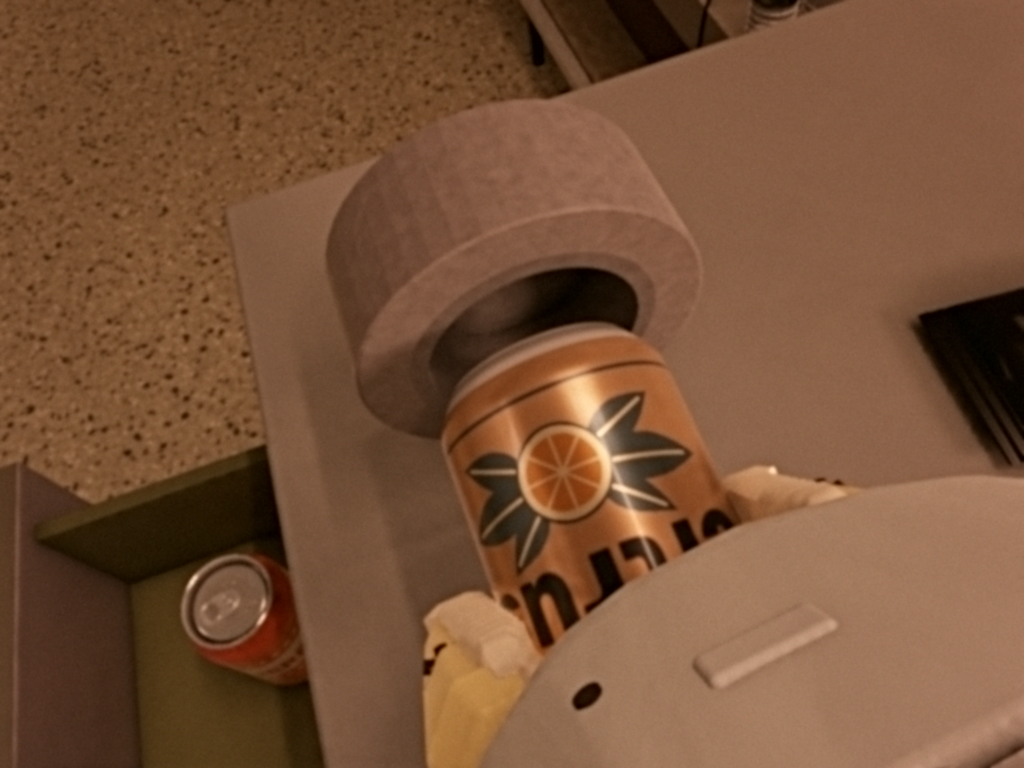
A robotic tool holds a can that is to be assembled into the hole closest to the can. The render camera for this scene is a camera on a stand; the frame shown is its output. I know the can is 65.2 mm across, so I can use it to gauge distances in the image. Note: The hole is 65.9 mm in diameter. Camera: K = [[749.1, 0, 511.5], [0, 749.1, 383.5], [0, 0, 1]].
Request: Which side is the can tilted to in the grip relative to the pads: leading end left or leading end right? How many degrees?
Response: right, 3°
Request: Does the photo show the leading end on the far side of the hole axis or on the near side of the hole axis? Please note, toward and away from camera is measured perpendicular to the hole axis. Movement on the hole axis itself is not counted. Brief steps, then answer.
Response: Leading end at (538, 371), hole at (535, 344)
Gap along the axis ≈ 12.6 mm
Pushed straight in, it lands at (523, 336)
Its miss has a component of 12.4 px to the near side
Scale that way ≈ 1.83 px/mm
Offset = 12.4 / 1.83 = 6.8 mm
Final answer: near side
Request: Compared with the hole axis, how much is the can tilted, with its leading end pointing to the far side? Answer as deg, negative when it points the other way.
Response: -10
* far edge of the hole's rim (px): (556, 392)
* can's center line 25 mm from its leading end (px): (571, 451)
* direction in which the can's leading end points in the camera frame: [-0.35, -0.87, 0.34]
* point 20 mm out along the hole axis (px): (559, 399)
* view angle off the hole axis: 58°
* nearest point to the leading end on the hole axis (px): (550, 378)
